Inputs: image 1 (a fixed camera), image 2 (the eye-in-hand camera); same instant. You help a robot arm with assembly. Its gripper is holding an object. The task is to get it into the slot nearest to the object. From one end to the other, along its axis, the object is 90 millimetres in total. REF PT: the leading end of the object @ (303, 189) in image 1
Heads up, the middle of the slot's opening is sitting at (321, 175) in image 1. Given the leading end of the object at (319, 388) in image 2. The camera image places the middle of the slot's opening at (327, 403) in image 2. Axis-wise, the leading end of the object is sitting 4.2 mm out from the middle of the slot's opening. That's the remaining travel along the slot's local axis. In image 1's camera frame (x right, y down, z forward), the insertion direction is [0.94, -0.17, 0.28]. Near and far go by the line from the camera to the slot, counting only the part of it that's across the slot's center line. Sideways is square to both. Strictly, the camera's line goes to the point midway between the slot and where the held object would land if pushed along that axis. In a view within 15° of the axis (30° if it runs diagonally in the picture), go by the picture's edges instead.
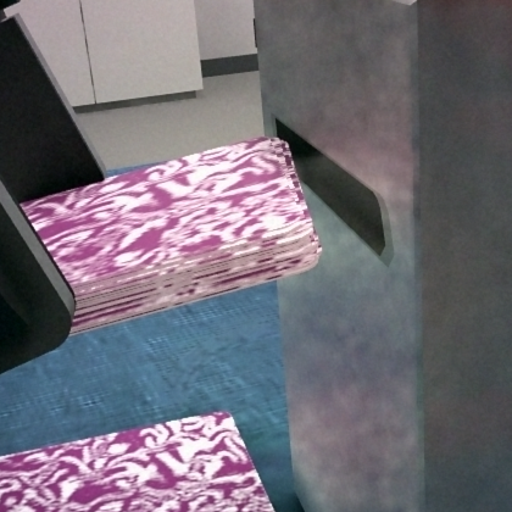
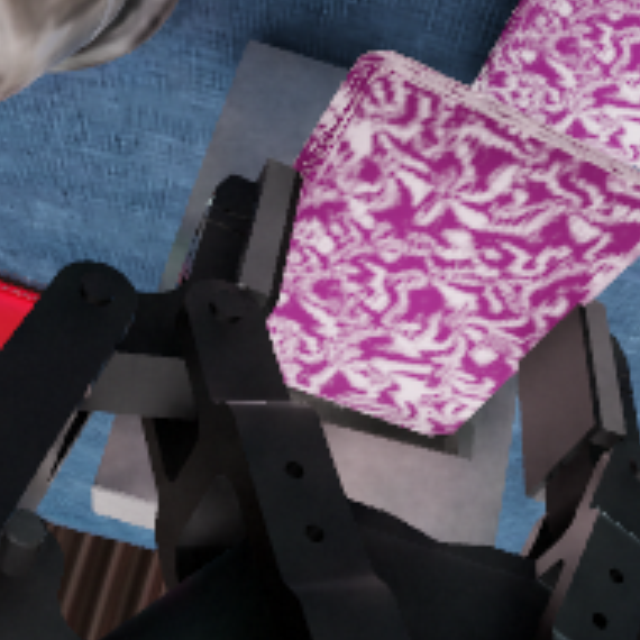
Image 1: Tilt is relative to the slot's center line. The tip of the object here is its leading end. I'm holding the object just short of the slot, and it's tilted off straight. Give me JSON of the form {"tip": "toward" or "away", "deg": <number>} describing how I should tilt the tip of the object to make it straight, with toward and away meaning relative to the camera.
{"tip": "away", "deg": 13}

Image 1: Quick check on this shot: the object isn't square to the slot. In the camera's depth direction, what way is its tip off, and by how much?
Toward the camera, 13°

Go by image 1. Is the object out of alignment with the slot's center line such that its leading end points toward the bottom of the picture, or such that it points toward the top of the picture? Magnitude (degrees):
7 deg up

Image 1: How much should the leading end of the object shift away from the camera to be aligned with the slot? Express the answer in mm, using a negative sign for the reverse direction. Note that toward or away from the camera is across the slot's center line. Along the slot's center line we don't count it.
3

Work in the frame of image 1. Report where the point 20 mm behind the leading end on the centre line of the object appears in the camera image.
(192, 219)

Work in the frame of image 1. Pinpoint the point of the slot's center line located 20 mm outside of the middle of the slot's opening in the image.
(210, 190)

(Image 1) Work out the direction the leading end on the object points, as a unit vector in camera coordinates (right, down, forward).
[0.96, -0.26, 0.05]

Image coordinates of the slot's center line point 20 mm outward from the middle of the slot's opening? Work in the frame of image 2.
(346, 369)

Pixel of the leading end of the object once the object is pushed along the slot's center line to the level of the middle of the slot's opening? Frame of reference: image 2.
(315, 395)

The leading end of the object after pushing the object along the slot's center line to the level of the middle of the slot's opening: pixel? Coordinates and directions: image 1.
(326, 185)
